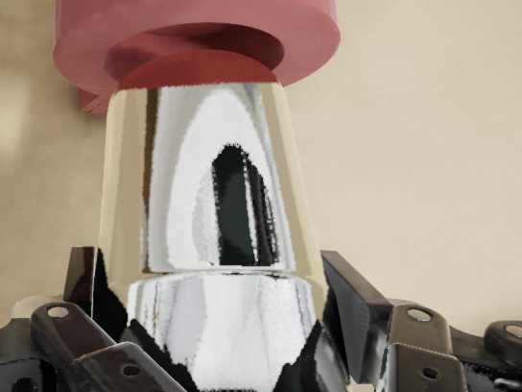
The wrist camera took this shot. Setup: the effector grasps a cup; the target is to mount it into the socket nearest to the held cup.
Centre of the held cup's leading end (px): (193, 97)
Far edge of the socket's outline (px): (193, 92)
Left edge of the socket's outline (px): (104, 69)
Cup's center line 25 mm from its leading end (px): (198, 164)
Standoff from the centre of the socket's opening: 12 mm
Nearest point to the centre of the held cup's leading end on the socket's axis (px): (193, 97)
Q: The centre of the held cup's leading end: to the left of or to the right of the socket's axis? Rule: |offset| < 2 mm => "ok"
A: ok
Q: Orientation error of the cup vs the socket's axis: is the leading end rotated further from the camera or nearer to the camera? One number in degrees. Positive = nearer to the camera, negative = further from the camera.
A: -15
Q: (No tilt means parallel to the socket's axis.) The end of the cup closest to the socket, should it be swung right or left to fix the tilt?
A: It should be swung right.
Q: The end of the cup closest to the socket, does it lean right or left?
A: It leans left.
